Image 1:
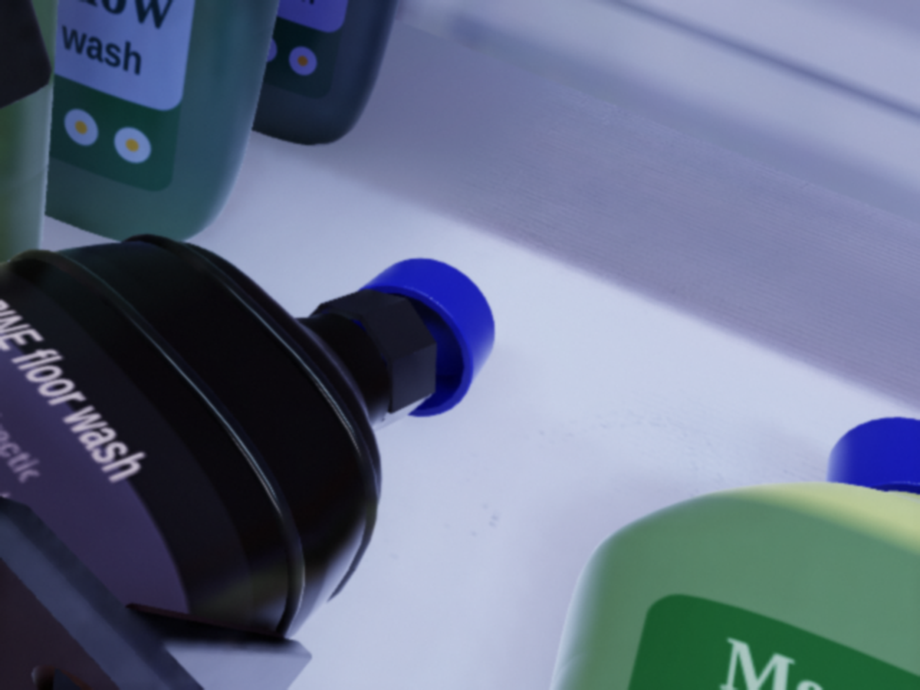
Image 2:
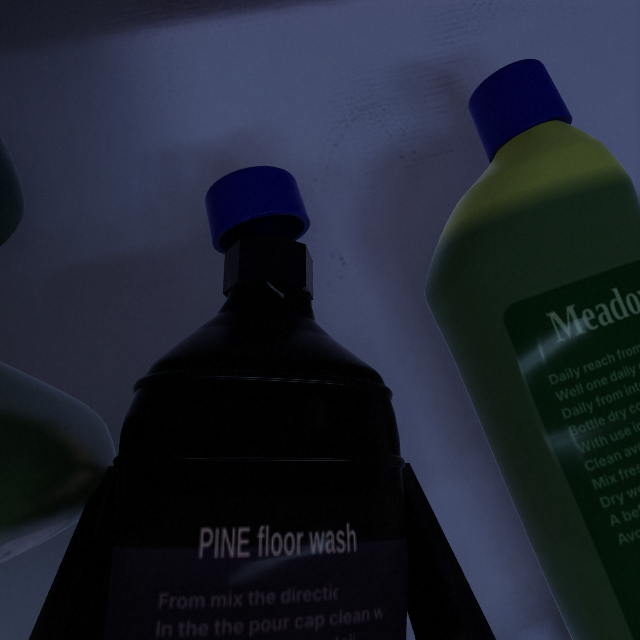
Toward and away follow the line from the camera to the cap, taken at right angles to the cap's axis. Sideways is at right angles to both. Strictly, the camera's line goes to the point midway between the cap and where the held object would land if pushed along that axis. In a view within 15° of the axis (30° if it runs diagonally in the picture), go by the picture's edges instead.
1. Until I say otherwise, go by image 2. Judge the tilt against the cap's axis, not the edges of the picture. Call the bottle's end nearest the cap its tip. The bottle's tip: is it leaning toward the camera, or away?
away
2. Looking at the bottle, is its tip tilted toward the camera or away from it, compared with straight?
away
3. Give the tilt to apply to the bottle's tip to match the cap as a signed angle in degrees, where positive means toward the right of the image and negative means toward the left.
-15°
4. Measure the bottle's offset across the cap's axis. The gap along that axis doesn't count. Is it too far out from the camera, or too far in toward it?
Too far in toward the camera, 6 mm.
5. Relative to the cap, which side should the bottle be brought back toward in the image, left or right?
Left
